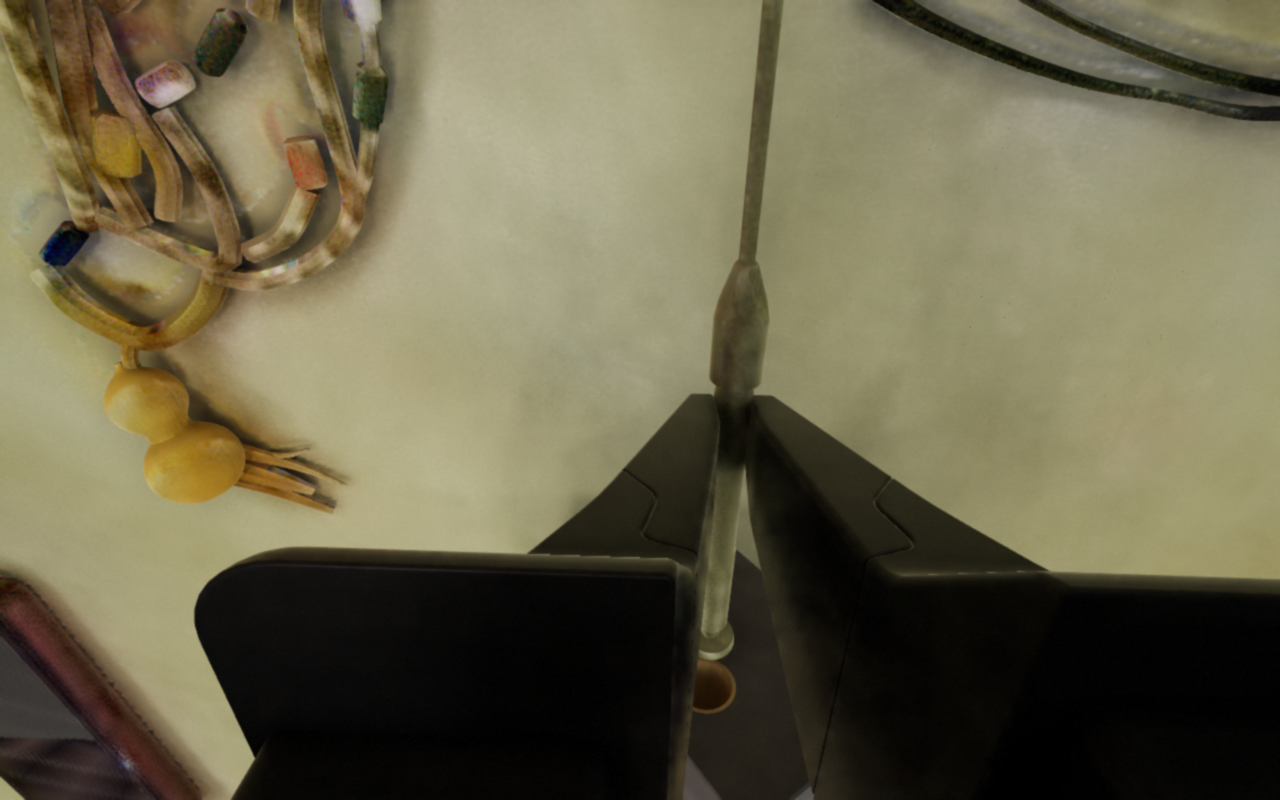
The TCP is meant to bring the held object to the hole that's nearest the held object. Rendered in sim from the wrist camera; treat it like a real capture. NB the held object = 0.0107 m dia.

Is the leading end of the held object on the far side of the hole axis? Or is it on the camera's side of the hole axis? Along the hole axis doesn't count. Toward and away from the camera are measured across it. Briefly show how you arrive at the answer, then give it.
Leading end at (708, 642), hole at (704, 684)
Gap along the axis ≈ 12.5 mm
Pushed straight in, it lands at (705, 678)
Its miss has a component of 5.8 px away from the camera
Scale that way ≈ 3.81 px/mm
Offset = 5.8 / 3.81 = 1.5 mm
Final answer: far side
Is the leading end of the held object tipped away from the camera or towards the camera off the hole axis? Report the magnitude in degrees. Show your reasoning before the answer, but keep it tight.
Leading end at (708, 642)
50 mm back along its center line: (725, 473)
If it were straight, that would be at (724, 458)
The difference has a component of 13.5 px towards the camera
At about 3.27 px/mm, that's 13.5 / 3.27 = 4.1 mm
Its tail end leans asin(4.1 / 50) = 5° that way, so its leading end points away from the camera
Final answer: away, 5°
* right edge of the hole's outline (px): (732, 688)
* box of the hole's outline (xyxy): [677, 661, 732, 710]
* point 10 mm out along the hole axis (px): (707, 655)
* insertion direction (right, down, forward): [0.00, 0.86, 0.50]
